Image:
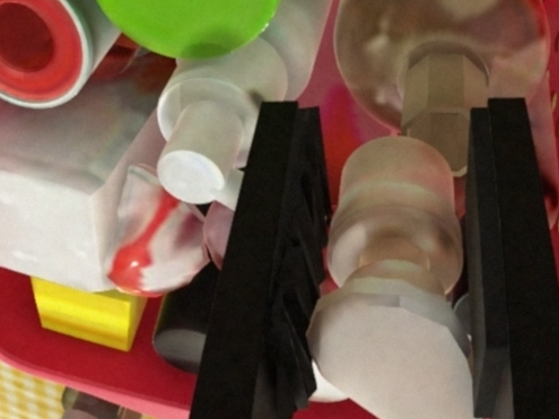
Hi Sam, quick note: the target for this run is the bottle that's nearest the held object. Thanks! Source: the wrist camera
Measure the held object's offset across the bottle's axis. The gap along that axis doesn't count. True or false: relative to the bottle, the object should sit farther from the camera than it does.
False
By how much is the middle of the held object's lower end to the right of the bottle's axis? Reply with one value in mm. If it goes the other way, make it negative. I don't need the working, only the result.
-9.5
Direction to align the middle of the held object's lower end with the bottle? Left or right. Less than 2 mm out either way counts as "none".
Right
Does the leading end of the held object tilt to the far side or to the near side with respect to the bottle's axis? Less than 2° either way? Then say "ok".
Far side
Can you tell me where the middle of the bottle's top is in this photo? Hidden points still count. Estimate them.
(444, 143)
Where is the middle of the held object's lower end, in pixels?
(397, 184)
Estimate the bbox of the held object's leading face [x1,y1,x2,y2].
[341, 135, 453, 228]
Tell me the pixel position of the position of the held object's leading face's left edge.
(341, 181)
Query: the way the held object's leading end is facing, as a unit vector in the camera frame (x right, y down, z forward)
[0.08, -0.51, 0.86]
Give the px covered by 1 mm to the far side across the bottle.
3.7
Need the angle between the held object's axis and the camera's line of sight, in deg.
34°
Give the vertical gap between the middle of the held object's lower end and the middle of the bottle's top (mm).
7.7 mm
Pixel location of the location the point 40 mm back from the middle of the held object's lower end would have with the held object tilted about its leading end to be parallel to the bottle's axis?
(381, 338)
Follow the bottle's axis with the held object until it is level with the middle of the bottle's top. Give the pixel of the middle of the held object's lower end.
(399, 161)
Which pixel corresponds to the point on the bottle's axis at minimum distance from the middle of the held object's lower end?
(443, 166)
